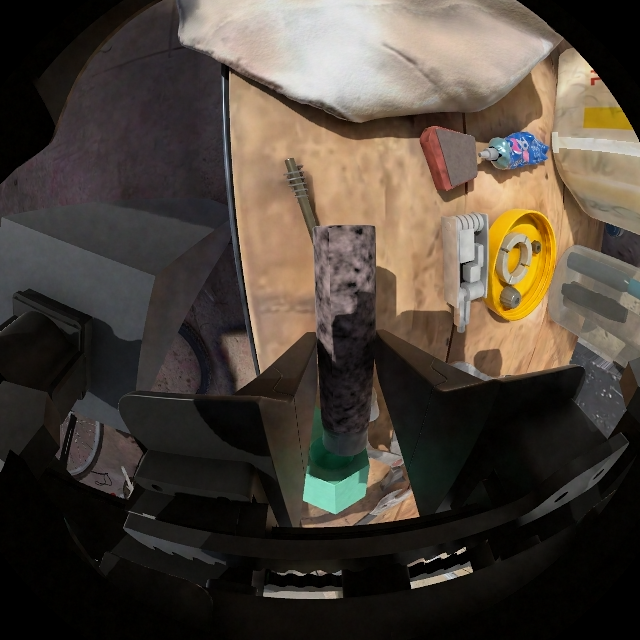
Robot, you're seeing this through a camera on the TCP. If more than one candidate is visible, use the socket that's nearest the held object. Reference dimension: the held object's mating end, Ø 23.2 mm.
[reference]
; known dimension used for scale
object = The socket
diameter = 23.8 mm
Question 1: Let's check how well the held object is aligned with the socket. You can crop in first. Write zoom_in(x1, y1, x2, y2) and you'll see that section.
zoom_in(210, 250, 450, 490)
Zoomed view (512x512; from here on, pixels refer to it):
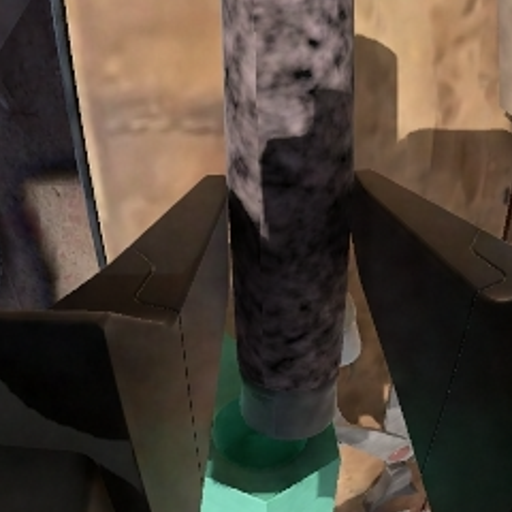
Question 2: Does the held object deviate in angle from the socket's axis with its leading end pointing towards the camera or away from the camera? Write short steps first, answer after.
Leading end at (288,409)
50 mm back along its center line: (289,217)
If it were straight, that would be at (289,236)
The difference has a component of 22.0 px away from the camera
At about 2.98 px/mm, that's 22.0 / 2.98 = 7.4 mm
Its back end leans asin(7.4 / 50) = 9° that way, so its leading end points towards the camera
Final answer: towards
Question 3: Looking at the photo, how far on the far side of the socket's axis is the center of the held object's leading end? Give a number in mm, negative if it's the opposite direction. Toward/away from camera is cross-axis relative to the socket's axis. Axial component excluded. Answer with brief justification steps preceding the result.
Leading end at (288,409), socket at (260,429)
Gap along the axis ≈ 8.3 mm
Pushed straight in, it lands at (288,429)
Its miss has a component of 0.4 px towards the camera
Scale that way ≈ 3.19 px/mm
Offset = 0.4 / 3.19 = 0.1 mm
Final answer: -0.1
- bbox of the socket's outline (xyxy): [212, 393, 308, 469]
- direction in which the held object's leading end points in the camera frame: [0.04, 0.95, 0.30]
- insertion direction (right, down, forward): [0.05, 0.90, 0.44]
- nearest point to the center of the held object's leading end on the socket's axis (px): (259,409)
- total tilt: 9°
